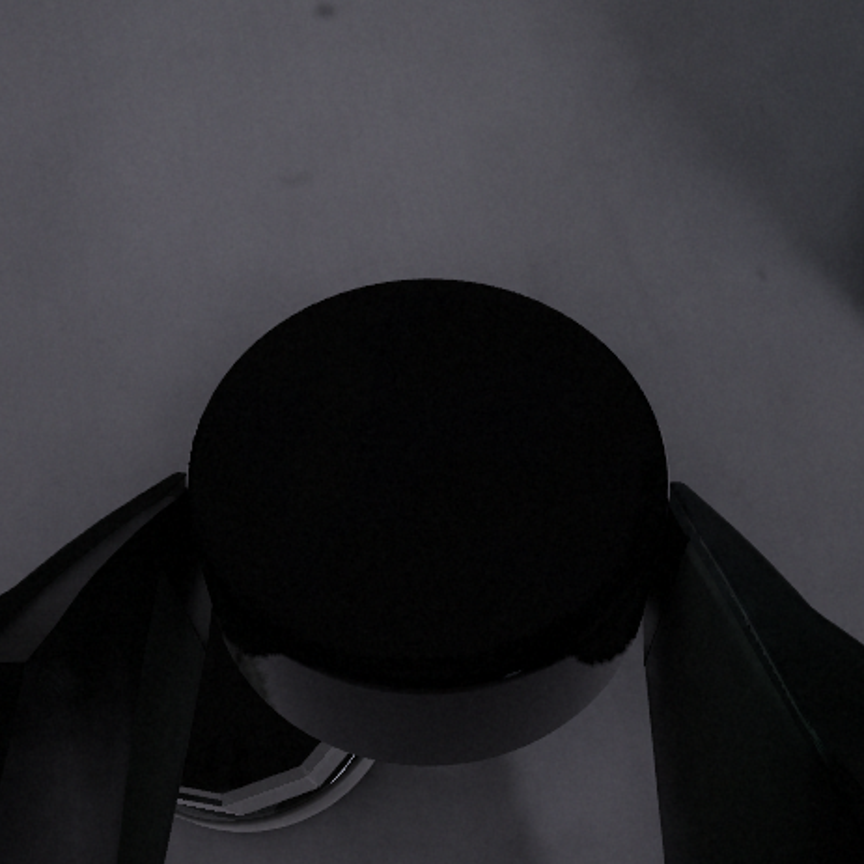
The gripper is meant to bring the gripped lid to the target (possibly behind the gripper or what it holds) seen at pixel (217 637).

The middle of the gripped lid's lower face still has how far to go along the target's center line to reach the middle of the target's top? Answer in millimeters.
Hard to tell from nearly end-on: about 23 to 42 mm. A side view would settle it.
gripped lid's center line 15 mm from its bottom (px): (428, 479)

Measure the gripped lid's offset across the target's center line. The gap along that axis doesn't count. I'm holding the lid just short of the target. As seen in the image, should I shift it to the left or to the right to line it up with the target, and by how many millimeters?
To the left, 26 mm

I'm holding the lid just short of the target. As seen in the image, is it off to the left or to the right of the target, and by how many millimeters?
To the right, 26 mm
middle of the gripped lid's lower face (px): (429, 554)
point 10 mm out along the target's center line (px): (204, 621)

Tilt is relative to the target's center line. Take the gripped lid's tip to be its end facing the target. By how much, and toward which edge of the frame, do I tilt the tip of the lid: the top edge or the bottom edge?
15° toward the top edge

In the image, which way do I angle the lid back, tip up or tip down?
Tip up
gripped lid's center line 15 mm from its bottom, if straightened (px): (426, 516)

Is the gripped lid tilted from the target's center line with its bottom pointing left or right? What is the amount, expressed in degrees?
0°

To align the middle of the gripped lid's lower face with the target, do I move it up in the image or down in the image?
down

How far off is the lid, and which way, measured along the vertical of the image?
4 mm toward the top
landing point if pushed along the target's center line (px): (433, 607)
